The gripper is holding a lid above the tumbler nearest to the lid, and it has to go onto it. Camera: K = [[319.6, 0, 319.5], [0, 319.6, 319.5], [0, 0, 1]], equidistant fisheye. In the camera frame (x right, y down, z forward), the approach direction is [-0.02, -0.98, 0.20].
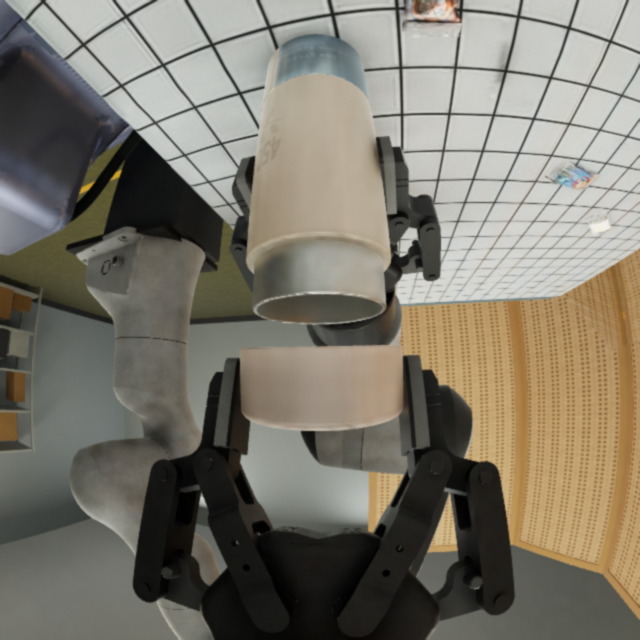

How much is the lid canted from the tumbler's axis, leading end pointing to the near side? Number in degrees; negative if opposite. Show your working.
If it were straight, the lid would be seen about 83° from end-on
It's seen about 90° from end-on
Its back end leans 90 - 83 = 7° to the far side, so its leading end points to the near side
Final answer: 7
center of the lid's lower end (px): [321, 347]
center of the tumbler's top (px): [319, 312]
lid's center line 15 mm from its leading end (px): [321, 385]
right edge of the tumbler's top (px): [385, 311]
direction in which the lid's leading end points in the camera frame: [-0.02, -1.00, 0.09]
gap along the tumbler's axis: 15.6 mm
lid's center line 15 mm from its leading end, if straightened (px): [321, 385]
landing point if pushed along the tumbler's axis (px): [320, 308]
